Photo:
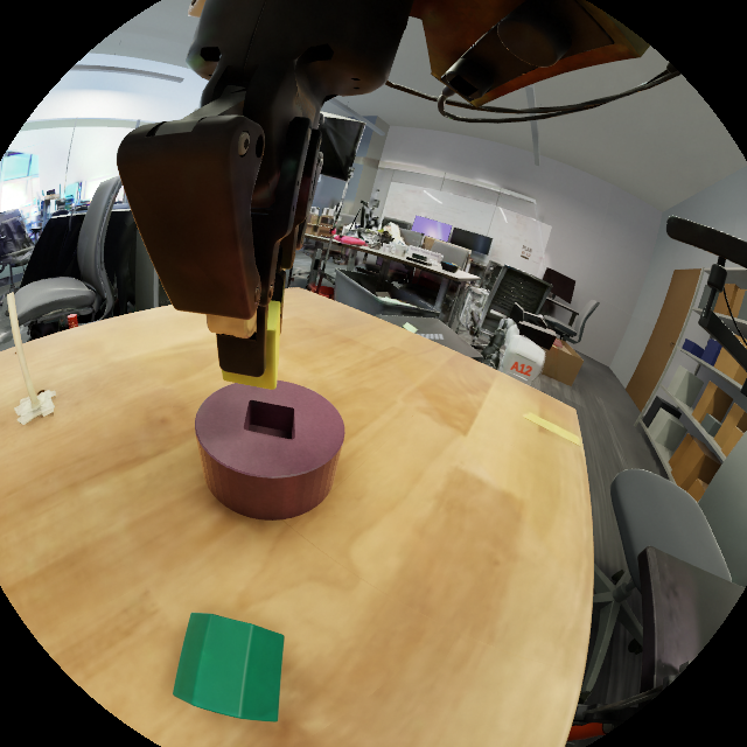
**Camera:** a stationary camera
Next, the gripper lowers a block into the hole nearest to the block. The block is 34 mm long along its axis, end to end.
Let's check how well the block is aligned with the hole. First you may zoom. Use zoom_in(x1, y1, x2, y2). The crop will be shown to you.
zoom_in(180, 330, 330, 480)
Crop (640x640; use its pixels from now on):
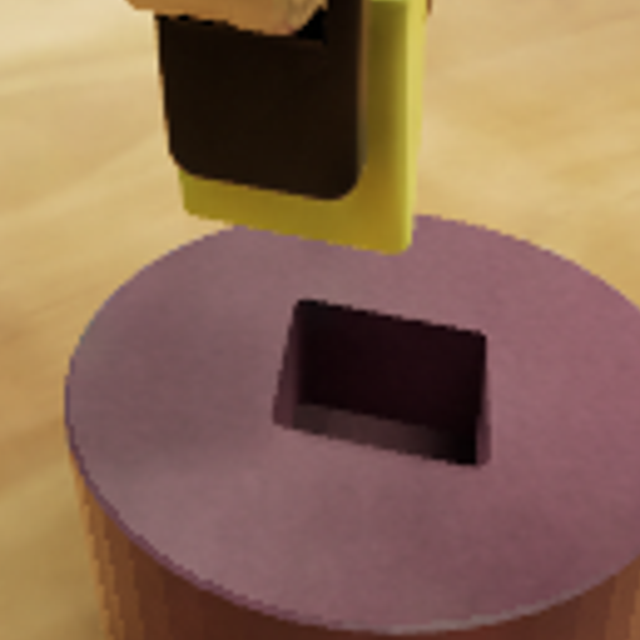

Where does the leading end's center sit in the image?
[308, 162]

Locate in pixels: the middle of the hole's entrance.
[384, 377]

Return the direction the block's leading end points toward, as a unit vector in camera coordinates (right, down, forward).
[-0.21, 0.77, 0.61]

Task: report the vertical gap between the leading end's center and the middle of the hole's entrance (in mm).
35 mm

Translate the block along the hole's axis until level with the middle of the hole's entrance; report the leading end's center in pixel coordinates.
[303, 383]

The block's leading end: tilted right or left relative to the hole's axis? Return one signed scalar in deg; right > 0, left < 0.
4

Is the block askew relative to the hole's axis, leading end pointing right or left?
Right

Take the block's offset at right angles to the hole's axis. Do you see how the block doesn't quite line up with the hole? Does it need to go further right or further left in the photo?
It needs to go further right.

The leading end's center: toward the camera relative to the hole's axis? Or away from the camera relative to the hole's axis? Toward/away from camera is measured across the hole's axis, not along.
Toward

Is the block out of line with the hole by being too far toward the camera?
Yes

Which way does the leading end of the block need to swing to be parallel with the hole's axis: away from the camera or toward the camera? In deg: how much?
Toward, 10°
